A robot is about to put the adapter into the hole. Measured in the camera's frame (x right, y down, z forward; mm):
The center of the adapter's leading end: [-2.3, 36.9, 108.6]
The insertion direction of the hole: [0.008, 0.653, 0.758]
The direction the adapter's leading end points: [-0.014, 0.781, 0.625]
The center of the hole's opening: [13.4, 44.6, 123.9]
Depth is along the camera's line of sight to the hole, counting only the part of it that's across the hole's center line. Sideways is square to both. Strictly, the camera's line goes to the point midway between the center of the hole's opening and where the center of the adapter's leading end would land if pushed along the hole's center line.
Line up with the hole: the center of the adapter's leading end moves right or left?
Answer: right
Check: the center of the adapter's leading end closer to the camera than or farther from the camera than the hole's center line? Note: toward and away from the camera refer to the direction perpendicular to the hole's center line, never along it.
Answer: closer
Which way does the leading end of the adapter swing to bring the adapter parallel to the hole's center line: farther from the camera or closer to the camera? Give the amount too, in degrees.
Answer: farther, 11°
